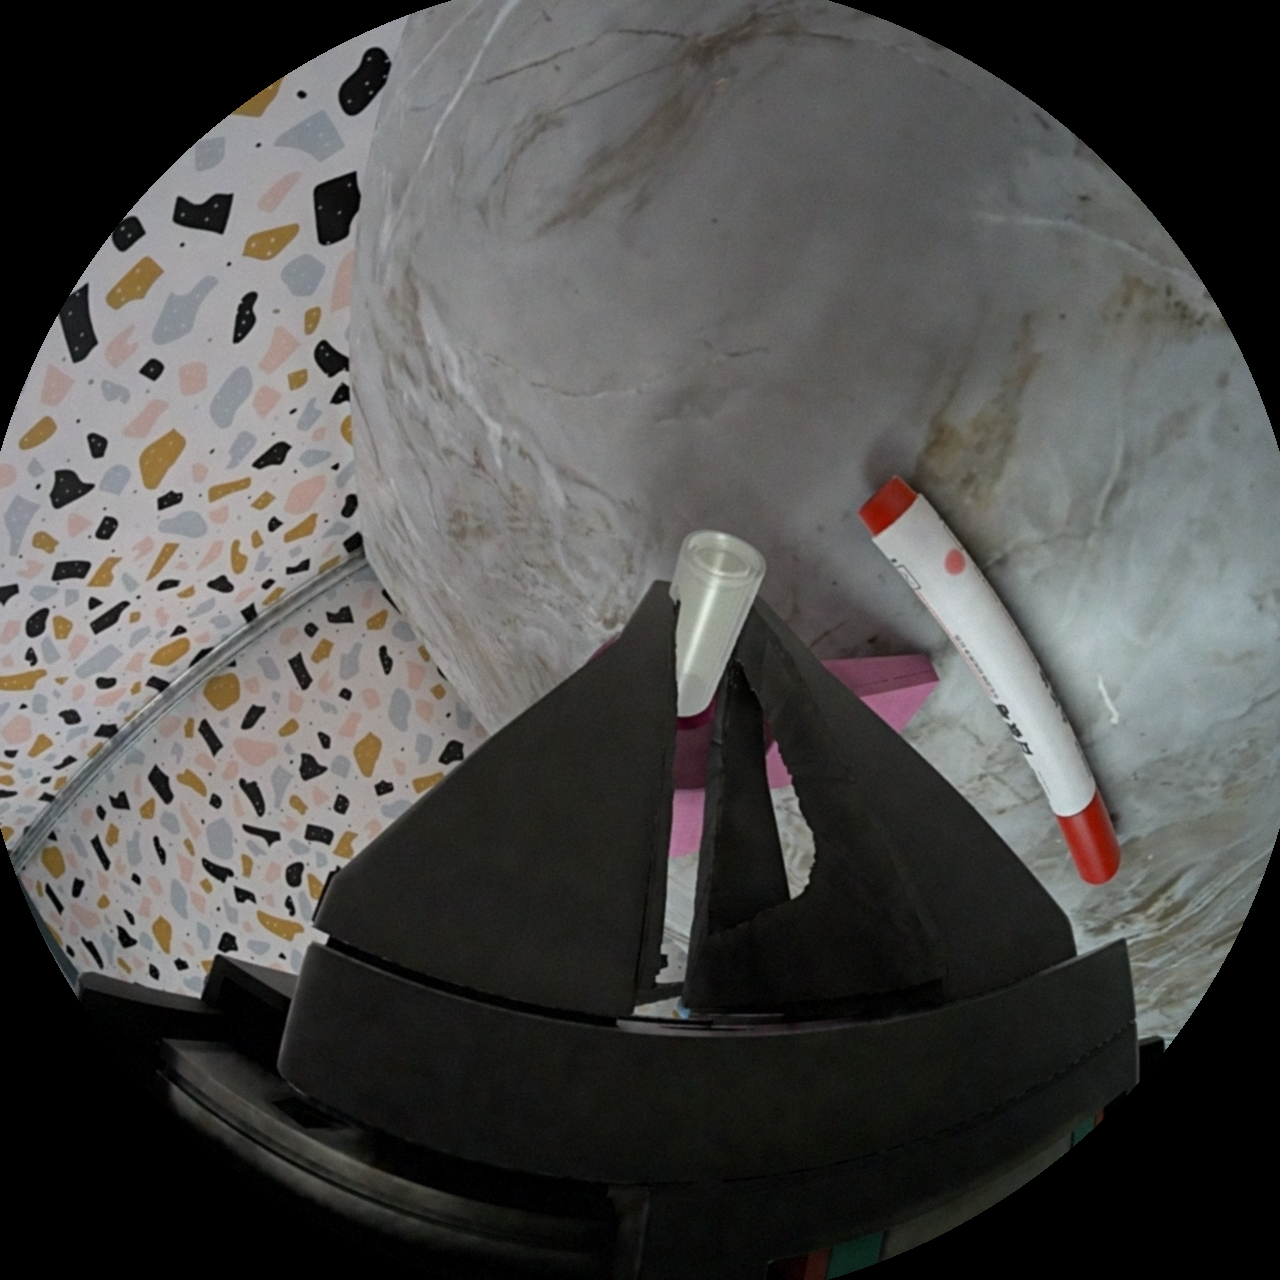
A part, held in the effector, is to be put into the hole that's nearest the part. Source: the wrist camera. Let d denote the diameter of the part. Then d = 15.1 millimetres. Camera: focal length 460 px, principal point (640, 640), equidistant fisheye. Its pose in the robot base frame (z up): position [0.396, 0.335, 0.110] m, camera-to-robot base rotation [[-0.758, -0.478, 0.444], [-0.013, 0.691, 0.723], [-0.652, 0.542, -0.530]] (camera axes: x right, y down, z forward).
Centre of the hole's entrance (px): (679, 695)
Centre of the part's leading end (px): (678, 688)
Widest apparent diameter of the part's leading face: 68 px
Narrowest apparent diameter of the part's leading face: 52 px
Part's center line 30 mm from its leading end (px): (714, 582)
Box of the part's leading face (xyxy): [644, 662, 711, 716]
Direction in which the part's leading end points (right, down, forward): [-0.15, 0.69, 0.71]
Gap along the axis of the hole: 2.3 mm
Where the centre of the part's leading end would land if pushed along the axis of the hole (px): (677, 694)
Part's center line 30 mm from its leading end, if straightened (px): (693, 583)
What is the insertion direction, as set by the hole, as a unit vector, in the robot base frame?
[0.01, 1.00, 0.00]
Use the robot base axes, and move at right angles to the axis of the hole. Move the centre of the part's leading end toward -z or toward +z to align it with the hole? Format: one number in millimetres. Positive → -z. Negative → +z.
0.2
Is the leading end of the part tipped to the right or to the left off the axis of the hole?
Left
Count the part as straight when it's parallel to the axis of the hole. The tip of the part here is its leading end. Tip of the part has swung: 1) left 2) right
1
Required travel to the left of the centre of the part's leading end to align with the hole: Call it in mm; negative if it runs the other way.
-0.4
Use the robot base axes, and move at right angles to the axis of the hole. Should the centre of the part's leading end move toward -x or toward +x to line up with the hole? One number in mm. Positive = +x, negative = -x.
-0.3
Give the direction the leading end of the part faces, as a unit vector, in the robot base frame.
[0.10, 0.99, 0.10]
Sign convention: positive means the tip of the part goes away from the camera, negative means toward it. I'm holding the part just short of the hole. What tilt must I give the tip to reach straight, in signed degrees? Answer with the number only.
2.2
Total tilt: 7.5°
